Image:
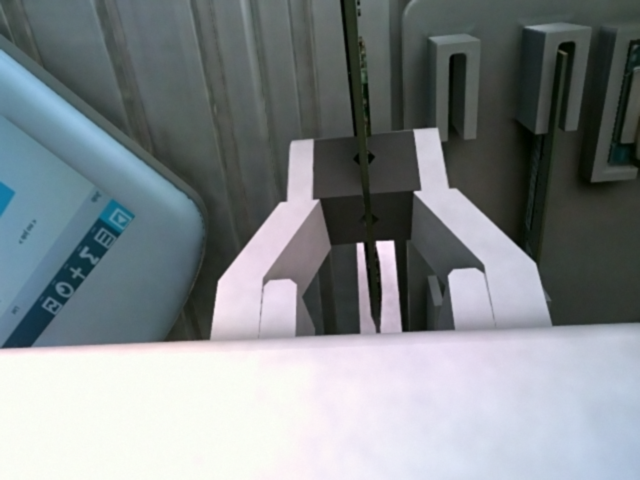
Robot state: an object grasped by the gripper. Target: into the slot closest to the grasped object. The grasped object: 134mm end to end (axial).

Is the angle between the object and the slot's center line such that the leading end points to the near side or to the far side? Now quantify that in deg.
5° to the near side
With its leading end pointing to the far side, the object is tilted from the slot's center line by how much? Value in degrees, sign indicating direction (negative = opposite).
-5
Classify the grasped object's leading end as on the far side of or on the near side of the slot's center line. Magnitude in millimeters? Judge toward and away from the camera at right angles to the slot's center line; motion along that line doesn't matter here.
12.4 mm to the near side
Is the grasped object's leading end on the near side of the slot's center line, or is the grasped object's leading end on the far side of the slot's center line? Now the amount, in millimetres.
12.4 mm to the near side
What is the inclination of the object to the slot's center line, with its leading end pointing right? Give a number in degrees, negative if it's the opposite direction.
0
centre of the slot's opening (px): (375, 281)
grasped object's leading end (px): (376, 301)
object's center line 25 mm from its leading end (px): (373, 261)
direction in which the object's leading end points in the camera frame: [0.14, 0.57, 0.81]
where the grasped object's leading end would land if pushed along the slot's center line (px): (377, 312)
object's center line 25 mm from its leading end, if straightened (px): (374, 268)
